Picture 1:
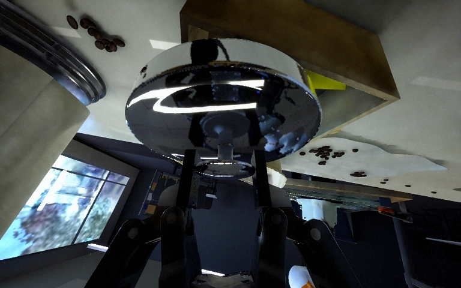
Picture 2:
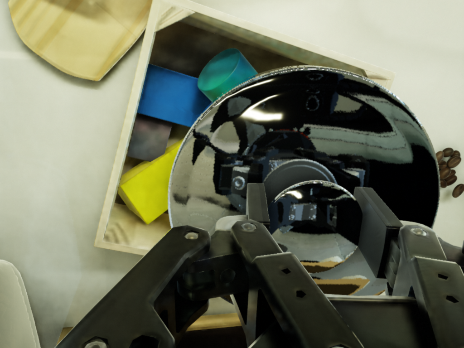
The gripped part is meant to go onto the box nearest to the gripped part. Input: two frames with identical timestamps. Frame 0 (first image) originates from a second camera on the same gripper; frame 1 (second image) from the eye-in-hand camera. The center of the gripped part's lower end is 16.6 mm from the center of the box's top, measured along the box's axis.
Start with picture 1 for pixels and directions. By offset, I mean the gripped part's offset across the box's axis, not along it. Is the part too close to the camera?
Yes.
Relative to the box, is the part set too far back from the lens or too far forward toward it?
Too far forward toward the lens, 14 mm.
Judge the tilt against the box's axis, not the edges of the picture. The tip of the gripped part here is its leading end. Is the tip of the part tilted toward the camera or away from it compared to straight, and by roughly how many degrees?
Away from the camera, 3°
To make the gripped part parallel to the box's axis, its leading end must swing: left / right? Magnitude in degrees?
Right, 11 degrees
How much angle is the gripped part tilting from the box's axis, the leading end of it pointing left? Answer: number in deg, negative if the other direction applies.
+11
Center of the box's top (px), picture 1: (255, 121)
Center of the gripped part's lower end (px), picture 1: (225, 123)
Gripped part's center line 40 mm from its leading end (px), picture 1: (225, 173)
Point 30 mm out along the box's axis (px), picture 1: (250, 151)
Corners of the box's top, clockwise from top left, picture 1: (176, 9), (402, 98), (280, 158), (185, 132)
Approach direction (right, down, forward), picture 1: [0.18, -0.90, 0.40]
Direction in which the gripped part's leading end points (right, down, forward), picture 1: [0.00, -0.90, 0.44]
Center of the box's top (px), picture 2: (246, 158)
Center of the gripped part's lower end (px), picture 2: (297, 195)
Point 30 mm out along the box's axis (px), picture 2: (261, 174)
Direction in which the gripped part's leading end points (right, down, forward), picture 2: [0.01, -0.30, 0.95]
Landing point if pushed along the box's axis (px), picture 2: (287, 185)
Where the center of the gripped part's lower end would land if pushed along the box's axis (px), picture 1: (229, 107)
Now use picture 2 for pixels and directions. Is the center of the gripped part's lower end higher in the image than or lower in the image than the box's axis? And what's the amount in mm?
Lower, 16 mm
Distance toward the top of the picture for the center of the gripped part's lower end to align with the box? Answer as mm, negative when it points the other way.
+16
